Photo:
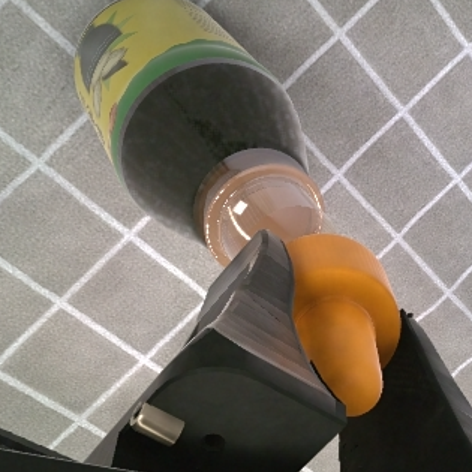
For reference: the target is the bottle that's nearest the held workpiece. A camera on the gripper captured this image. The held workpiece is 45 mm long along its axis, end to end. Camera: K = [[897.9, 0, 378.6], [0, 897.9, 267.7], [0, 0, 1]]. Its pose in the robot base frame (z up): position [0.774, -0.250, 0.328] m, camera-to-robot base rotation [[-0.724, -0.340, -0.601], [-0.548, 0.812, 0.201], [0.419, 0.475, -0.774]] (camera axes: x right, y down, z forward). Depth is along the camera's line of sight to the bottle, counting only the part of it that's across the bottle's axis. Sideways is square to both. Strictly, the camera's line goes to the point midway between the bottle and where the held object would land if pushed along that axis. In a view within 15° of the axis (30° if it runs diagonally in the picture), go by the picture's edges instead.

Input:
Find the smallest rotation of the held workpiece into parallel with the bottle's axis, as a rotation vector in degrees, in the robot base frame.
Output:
[1, -15, 0]

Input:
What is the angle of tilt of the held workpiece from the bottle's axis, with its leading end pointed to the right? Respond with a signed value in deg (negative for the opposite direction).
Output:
7

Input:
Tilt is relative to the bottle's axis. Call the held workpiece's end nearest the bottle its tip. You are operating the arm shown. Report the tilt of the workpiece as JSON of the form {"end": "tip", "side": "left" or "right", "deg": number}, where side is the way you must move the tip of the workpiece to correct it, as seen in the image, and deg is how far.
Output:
{"end": "tip", "side": "left", "deg": 7}

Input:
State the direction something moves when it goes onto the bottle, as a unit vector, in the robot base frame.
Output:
[0.00, 0.00, -1.00]

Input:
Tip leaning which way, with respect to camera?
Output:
Away from the camera.

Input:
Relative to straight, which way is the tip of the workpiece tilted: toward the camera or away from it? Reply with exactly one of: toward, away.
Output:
away

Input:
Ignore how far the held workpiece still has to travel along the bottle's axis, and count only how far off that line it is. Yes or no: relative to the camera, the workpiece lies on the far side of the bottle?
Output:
Yes

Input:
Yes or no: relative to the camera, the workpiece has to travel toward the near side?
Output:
Yes

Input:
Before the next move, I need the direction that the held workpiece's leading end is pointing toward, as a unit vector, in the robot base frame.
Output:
[-0.26, -0.02, -0.97]
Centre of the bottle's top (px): [270, 227]
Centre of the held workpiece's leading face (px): [319, 297]
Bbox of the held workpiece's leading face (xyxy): [249, 232, 387, 359]
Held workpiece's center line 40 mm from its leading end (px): [351, 386]
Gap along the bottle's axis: 31 mm
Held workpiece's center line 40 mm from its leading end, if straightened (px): [396, 402]
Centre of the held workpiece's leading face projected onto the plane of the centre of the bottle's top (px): [273, 235]
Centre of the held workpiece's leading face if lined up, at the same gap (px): [315, 289]
